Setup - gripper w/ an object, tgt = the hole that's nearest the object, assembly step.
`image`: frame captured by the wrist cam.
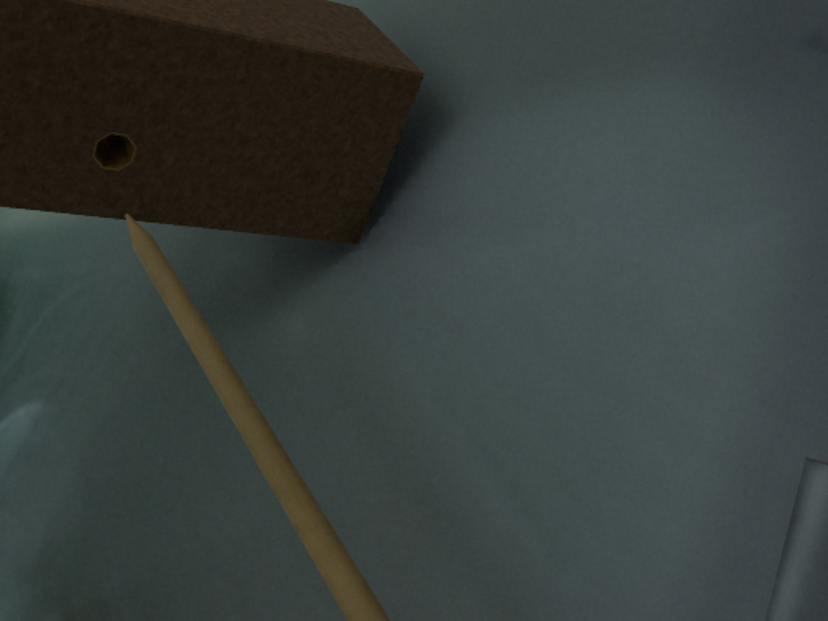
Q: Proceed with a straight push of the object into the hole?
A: Not yet. Swing the object's back end 5.8 degrees left, pivoting on its leading end. Move the object 2 mm right and 3 mm farther from the camera. Then slide it straight in.
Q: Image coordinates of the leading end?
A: [126, 215]
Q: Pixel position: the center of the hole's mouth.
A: [114, 151]
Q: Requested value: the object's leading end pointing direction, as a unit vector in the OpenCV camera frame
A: [-0.46, -0.50, 0.73]
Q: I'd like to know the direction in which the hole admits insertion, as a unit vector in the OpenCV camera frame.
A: [-0.37, -0.56, 0.74]
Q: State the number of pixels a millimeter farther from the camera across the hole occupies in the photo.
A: 4.0
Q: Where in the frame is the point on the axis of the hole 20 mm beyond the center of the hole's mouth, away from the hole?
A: [131, 196]
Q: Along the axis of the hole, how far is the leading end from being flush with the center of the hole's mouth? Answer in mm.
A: 31 mm
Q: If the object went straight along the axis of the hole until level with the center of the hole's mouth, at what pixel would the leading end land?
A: [101, 143]
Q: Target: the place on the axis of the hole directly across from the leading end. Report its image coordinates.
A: [141, 223]
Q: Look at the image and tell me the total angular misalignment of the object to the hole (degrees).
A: 6.1 degrees
